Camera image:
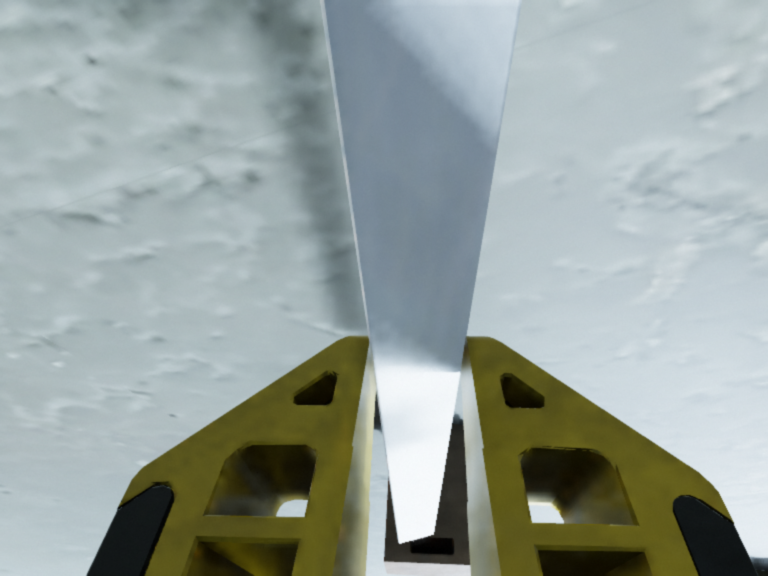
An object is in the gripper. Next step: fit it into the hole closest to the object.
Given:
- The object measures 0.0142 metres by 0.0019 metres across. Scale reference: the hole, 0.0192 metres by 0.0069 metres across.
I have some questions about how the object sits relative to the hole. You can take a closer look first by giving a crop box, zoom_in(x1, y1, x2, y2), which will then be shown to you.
zoom_in(340, 446, 470, 576)
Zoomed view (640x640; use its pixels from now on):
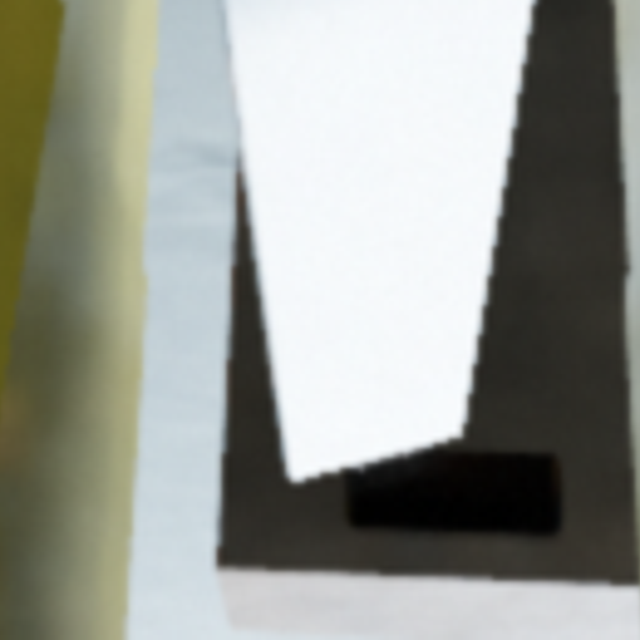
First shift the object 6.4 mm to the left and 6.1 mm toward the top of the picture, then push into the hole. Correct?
Not yet. That move goes the wrong way. Tilt the object's back end 6.8° toward the top of the picture, pivoting on its leading end. Twist it 16.7° clockwise, as seen from its back end. Move the object 6.4 mm to the right and 6.1 mm toward the top of the picture. Then guide it straight in.
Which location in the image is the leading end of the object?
(373, 446)
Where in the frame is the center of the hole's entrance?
(453, 490)
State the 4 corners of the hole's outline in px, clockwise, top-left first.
(347, 446), (561, 454), (562, 536), (344, 526)
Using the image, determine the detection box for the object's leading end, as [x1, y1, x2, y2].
[283, 410, 463, 482]
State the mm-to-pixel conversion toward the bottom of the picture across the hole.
11.7
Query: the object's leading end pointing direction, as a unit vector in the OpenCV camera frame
[0.04, 0.49, 0.87]
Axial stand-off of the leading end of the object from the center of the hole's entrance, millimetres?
Hard to tell from nearly end-on: probably 21 to 53 mm. A look from the side would settle it.
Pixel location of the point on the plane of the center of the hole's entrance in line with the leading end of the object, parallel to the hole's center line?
(383, 564)
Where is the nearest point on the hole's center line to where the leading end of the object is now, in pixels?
(451, 365)
